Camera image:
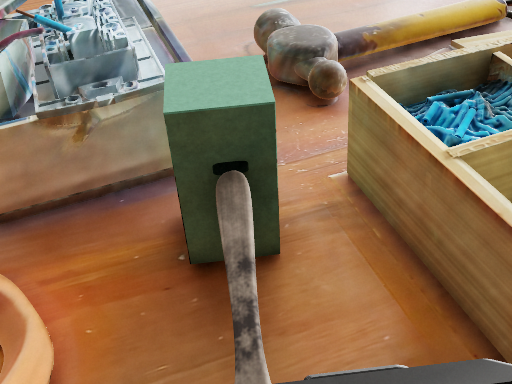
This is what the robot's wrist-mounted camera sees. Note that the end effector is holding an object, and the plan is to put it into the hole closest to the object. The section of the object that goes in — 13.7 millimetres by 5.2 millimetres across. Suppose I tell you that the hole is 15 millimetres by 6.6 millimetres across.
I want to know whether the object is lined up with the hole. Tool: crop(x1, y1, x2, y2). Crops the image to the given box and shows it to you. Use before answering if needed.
crop(170, 130, 310, 270)
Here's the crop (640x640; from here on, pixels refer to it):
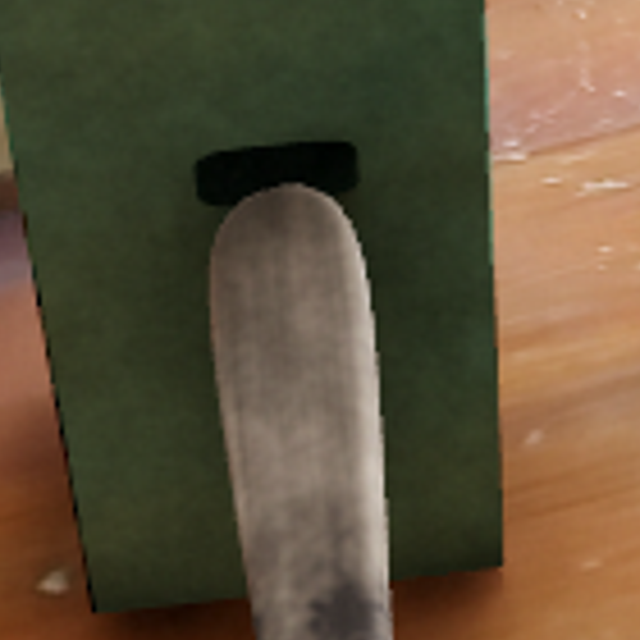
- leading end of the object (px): [279, 201]
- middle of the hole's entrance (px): [277, 173]
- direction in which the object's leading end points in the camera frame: [-0.10, -0.73, 0.68]
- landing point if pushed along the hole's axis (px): [275, 174]
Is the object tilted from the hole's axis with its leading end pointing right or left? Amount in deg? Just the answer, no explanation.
right, 1°
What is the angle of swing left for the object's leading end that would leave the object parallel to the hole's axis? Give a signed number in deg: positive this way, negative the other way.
1
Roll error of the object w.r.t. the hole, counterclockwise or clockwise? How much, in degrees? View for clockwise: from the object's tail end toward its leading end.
counterclockwise, 10°
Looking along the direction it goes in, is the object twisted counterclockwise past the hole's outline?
Yes.
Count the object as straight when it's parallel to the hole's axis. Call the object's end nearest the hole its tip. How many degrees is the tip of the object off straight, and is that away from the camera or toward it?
8°, toward the camera
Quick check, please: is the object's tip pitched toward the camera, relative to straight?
Yes
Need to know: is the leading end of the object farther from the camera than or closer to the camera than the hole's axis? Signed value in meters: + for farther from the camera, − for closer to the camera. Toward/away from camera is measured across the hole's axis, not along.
0.0000
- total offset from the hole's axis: 0.0002 m
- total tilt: 8°
